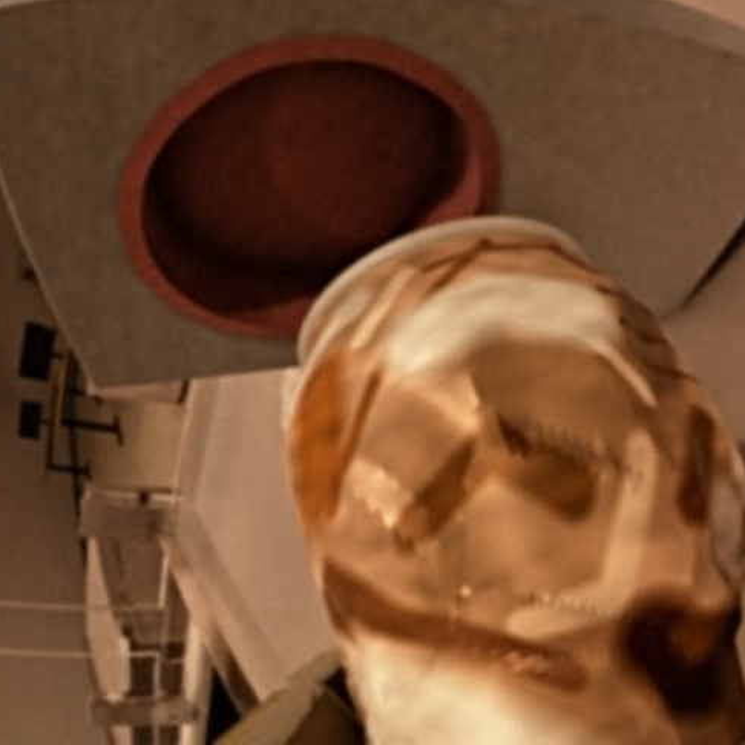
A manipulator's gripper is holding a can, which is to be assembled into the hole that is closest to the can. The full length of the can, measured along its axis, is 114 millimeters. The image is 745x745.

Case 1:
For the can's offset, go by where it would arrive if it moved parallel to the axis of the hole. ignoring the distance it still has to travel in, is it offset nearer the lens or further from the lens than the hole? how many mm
further from the lens, 13.8 mm
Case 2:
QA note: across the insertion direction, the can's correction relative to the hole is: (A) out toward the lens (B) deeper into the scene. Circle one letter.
A
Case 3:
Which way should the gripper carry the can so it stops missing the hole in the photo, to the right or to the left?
It should carry it to the left.
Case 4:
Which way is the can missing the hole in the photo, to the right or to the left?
It's missing it to the right.
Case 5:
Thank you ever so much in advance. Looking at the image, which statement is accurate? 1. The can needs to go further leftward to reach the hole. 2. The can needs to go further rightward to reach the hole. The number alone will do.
1
